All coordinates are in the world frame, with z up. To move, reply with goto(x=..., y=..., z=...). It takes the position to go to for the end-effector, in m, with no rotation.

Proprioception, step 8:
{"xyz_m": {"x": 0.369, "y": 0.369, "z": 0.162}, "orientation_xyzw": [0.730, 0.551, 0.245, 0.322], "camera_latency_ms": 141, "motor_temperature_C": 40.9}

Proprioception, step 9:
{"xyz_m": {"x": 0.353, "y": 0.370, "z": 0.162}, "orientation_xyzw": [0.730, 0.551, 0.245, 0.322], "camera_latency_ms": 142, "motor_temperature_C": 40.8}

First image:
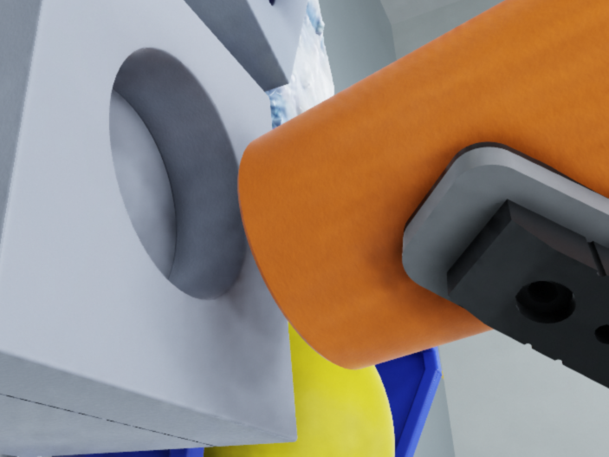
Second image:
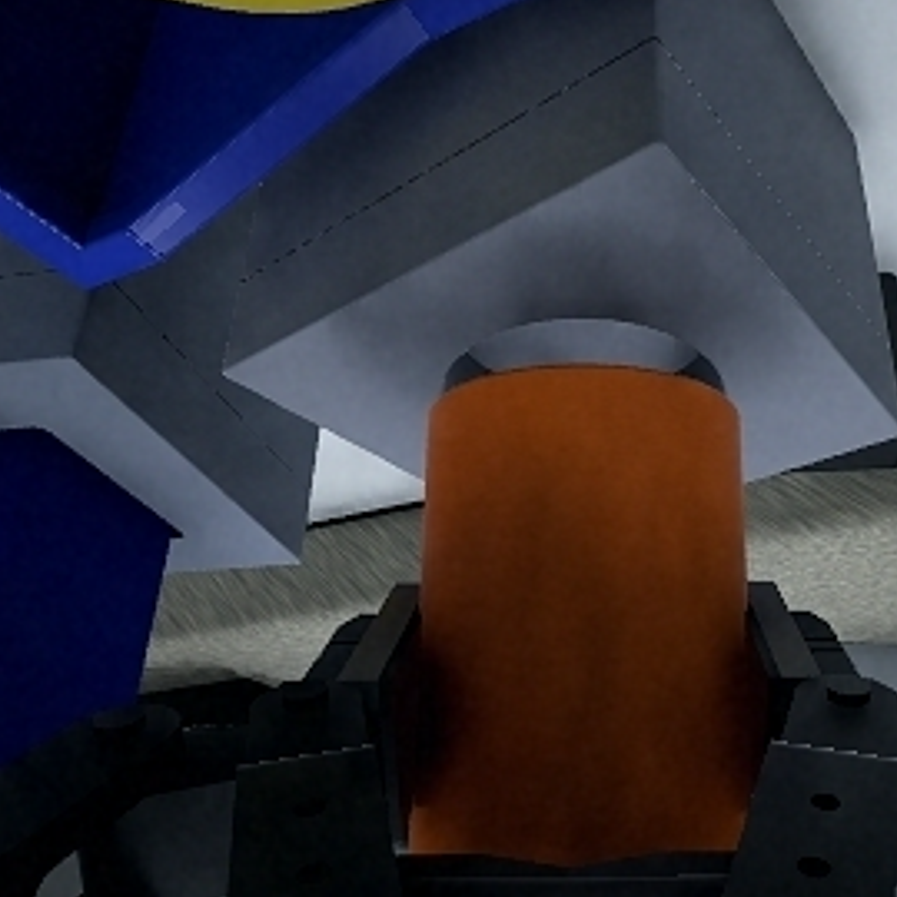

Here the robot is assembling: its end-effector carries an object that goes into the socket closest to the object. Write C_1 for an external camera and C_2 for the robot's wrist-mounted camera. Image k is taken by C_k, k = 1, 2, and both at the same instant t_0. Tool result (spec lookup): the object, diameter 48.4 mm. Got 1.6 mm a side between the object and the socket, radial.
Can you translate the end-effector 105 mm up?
goto(x=0.353, y=0.370, z=0.267)
